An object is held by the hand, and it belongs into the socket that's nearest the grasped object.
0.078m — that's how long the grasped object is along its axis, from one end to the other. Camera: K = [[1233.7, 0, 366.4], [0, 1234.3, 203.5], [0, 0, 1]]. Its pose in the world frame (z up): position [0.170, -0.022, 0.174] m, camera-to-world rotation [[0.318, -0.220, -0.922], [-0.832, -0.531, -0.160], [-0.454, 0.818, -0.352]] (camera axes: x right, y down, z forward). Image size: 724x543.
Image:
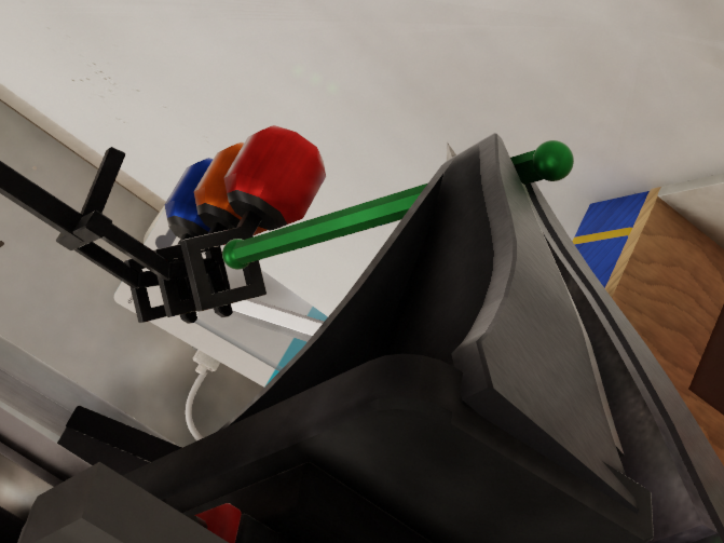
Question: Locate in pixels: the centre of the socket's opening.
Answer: (195, 275)
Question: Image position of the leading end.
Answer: (229, 256)
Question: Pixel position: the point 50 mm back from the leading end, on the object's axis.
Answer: (421, 199)
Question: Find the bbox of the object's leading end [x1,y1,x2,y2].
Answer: [217, 243, 240, 270]
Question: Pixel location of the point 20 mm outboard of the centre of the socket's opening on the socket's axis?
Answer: (232, 265)
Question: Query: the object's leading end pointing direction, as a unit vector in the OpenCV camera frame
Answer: [-0.65, 0.20, 0.74]
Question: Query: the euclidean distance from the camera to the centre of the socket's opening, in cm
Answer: 25.0 cm
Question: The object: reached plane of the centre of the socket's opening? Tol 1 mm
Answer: no
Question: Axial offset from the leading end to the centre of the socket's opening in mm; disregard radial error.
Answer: 31.7 mm
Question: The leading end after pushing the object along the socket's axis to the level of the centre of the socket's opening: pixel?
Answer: (170, 273)
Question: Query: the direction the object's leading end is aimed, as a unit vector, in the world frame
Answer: [-0.93, 0.31, 0.20]
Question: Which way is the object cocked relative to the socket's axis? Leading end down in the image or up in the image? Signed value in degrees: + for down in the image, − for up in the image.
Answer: 0
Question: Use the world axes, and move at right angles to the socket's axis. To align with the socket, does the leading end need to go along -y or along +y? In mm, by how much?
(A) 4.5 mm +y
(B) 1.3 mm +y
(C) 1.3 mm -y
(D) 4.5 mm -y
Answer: D
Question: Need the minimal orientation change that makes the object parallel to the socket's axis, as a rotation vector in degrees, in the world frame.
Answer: [-2, -10, 9]
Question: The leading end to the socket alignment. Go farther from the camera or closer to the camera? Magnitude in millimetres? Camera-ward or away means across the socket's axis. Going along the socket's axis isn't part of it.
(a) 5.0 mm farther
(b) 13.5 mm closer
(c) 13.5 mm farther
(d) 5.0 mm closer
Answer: a
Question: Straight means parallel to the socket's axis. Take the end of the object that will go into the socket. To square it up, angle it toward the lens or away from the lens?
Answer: Away from the lens
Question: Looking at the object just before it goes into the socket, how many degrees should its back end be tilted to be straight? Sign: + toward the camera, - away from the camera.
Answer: +13°
